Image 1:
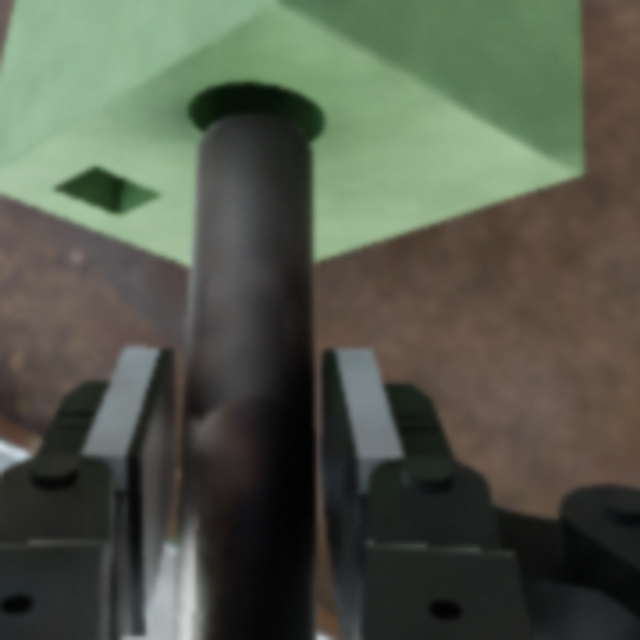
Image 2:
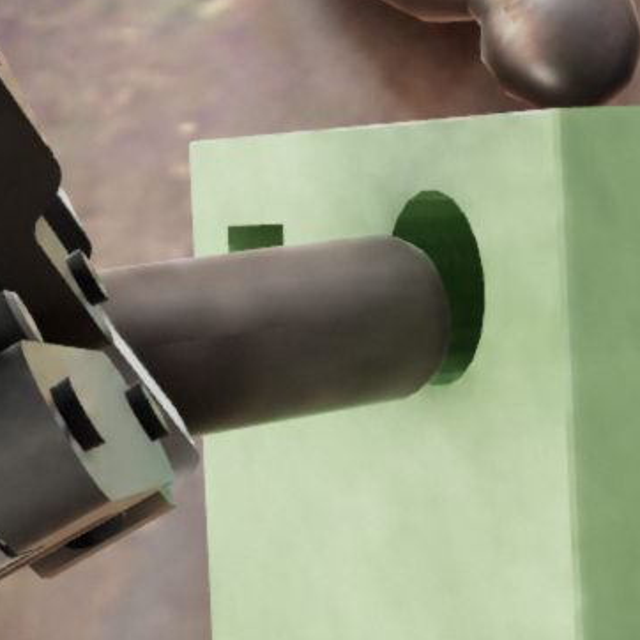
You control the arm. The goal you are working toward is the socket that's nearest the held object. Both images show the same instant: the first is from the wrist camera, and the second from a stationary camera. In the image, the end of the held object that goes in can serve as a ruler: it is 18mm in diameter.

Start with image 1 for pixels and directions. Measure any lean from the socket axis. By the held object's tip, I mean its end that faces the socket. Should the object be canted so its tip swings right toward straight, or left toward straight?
Right
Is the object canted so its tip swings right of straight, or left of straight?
Left
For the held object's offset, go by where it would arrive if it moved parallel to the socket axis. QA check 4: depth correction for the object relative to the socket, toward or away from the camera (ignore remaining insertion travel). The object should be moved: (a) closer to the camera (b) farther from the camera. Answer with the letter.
a
